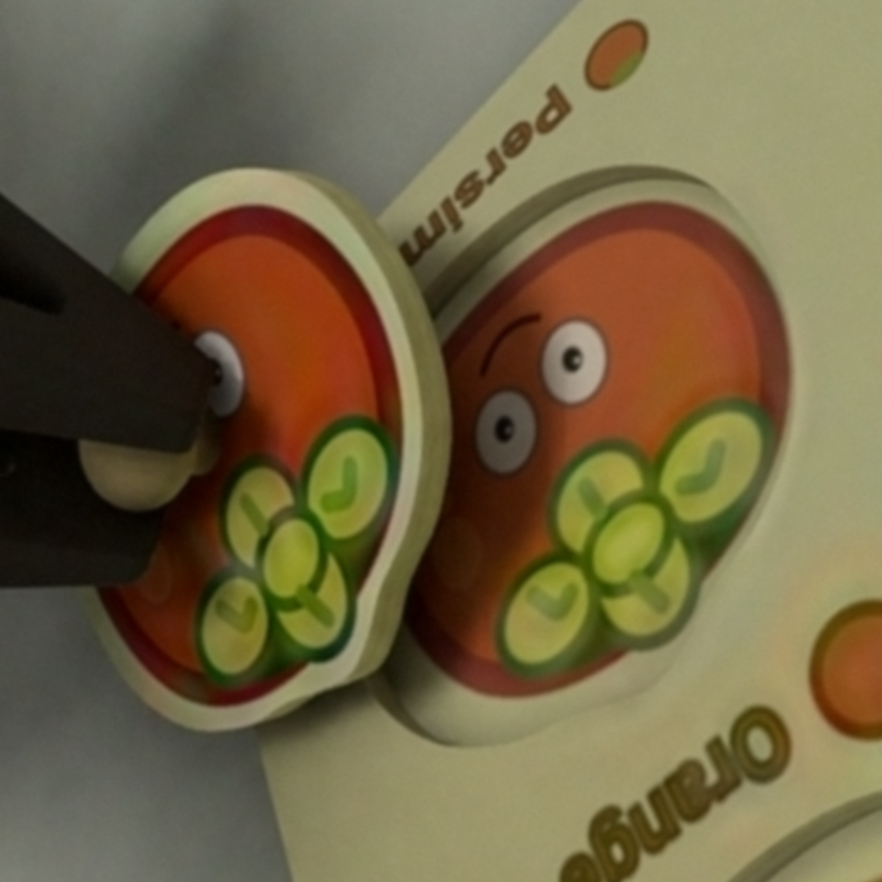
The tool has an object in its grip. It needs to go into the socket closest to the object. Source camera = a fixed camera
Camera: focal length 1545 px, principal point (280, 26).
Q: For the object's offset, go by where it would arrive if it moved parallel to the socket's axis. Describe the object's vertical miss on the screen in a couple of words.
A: Too far down
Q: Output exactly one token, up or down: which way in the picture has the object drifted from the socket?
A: down
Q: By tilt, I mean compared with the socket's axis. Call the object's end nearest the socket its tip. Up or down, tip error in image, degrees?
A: Up 19.0°
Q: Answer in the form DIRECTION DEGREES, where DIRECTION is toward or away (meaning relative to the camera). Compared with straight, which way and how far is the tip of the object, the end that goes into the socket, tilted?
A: away 10.7
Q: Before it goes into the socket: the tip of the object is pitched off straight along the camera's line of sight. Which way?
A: Away from the lens
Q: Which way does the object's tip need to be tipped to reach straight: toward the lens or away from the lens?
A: Toward the lens, by 10.7°.
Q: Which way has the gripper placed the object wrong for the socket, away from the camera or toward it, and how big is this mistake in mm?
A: Away from the camera, 21.5 mm.
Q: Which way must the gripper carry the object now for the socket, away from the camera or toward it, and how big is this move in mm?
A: Toward the camera, 21.5 mm.
